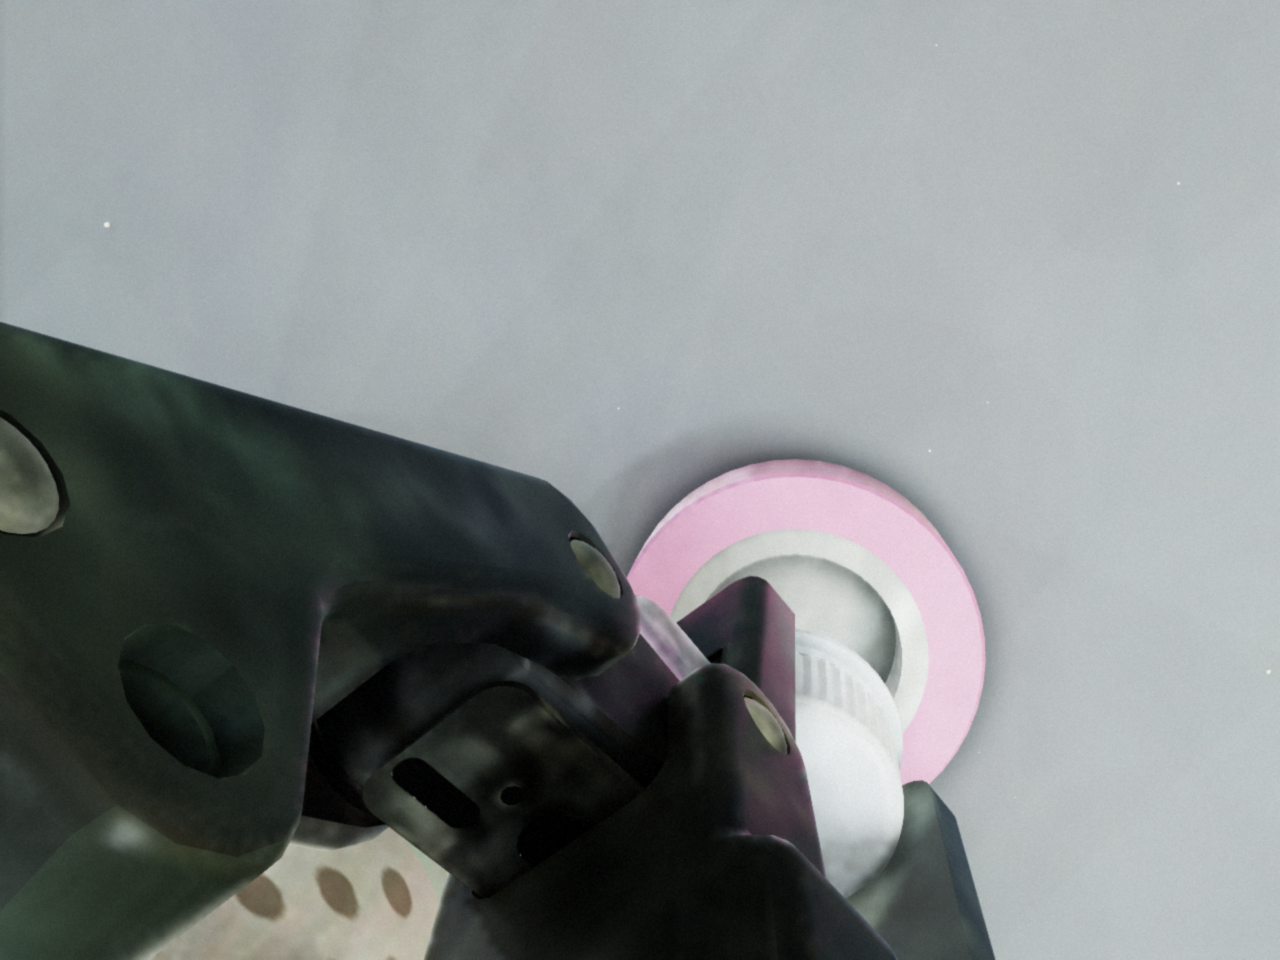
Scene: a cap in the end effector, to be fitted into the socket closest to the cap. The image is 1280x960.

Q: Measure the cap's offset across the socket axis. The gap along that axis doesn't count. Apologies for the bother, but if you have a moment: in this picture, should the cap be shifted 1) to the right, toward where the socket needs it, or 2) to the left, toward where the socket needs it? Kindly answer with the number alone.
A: 1

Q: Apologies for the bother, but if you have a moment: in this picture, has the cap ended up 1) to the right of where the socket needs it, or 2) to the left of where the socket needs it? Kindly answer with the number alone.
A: 2

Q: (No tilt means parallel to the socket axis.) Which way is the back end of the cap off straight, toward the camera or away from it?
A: Away from the camera, by 7°.
